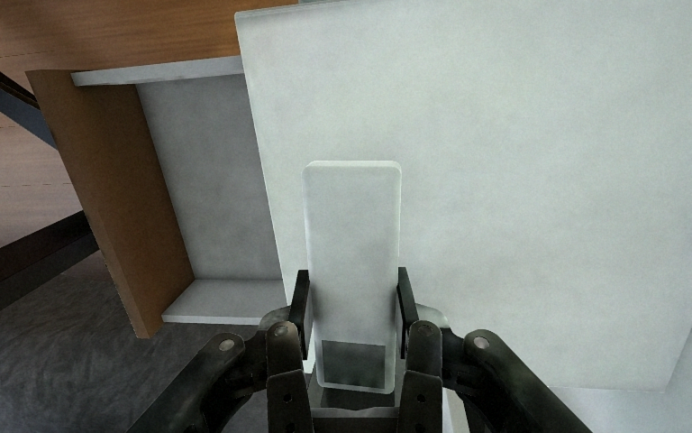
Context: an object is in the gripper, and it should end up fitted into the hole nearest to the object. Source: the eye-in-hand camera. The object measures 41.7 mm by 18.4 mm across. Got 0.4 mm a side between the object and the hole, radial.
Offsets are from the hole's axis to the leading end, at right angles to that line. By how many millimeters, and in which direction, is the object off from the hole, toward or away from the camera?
1.8 mm toward the camera
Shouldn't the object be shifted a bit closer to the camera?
No
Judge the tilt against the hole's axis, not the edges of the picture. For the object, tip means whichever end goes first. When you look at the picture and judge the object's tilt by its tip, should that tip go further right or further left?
The tip should go further right.
